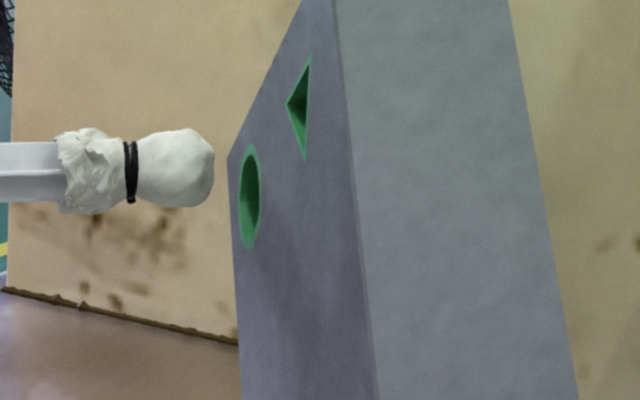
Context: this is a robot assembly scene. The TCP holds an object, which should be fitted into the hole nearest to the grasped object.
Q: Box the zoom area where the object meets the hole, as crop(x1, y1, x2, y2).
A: crop(0, 0, 390, 390)
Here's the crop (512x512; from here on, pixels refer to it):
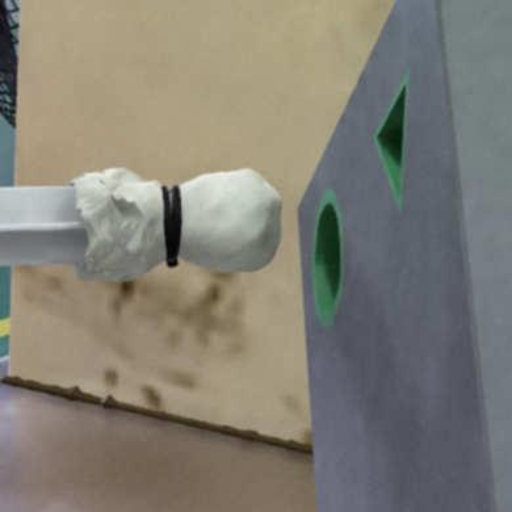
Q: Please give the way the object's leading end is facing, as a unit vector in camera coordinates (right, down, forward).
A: [0.96, -0.03, 0.28]
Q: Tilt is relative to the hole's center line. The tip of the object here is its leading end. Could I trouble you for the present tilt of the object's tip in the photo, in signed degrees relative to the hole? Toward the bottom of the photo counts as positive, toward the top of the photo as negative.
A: -3°
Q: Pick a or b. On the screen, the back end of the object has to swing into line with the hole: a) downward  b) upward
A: b
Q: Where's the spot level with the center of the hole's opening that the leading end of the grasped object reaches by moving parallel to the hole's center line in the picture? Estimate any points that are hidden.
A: (316, 223)
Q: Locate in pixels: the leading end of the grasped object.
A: (280, 222)
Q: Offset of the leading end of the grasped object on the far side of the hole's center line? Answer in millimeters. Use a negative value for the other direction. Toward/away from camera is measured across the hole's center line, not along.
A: 9.8
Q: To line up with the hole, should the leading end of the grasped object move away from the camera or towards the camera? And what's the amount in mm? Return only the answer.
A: towards, 9.8 mm
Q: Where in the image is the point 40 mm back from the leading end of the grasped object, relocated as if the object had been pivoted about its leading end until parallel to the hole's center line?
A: (56, 215)
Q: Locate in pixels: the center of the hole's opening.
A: (327, 259)
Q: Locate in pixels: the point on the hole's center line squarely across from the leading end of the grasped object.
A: (289, 258)
